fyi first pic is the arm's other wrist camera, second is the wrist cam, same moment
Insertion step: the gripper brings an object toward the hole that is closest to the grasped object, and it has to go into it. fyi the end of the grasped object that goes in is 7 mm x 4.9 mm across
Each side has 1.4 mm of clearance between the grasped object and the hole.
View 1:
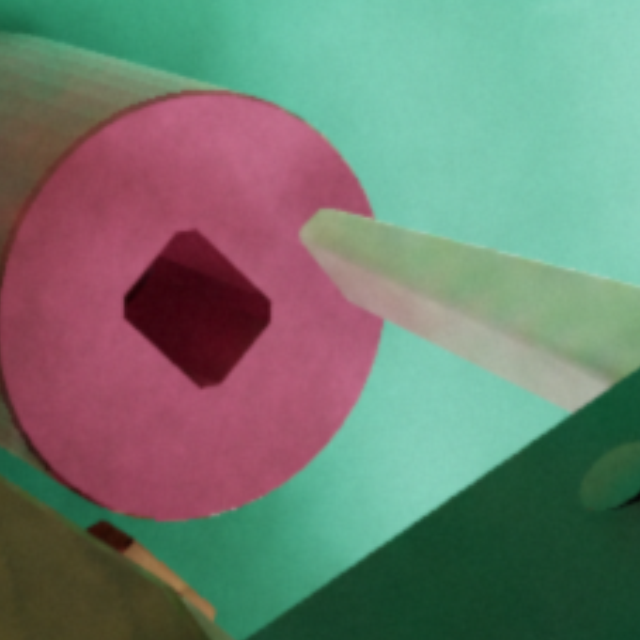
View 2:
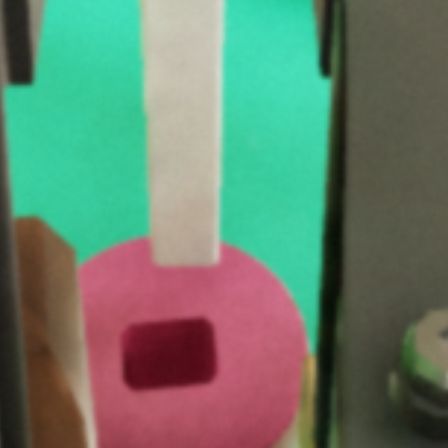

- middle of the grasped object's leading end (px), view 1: (335, 253)
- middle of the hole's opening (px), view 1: (198, 309)
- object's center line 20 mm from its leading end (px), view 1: (495, 311)
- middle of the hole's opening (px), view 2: (169, 353)
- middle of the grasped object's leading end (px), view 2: (185, 256)
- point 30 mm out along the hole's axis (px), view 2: (165, 200)
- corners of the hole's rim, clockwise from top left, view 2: (120, 325), (212, 316), (219, 382), (124, 392)
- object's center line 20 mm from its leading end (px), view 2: (184, 151)
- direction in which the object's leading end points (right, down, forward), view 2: [-0.08, 0.66, 0.75]
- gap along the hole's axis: 5.7 mm
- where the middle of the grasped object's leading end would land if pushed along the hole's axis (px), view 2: (185, 283)
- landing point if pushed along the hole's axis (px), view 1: (295, 238)
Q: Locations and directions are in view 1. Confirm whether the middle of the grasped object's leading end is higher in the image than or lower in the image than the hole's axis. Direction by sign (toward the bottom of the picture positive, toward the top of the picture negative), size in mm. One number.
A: -6.9
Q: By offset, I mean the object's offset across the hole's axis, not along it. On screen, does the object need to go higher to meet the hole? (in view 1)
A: No
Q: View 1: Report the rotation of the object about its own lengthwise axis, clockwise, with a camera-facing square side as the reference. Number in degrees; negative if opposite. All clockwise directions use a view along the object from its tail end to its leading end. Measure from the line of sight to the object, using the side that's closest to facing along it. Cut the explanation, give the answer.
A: +28
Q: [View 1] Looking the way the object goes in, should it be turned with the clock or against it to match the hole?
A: Against it
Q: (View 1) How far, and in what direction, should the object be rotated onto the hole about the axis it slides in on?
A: 6 degrees counterclockwise
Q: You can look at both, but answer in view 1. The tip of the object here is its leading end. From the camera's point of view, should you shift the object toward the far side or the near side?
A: The near side
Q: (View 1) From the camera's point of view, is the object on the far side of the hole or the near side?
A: The far side
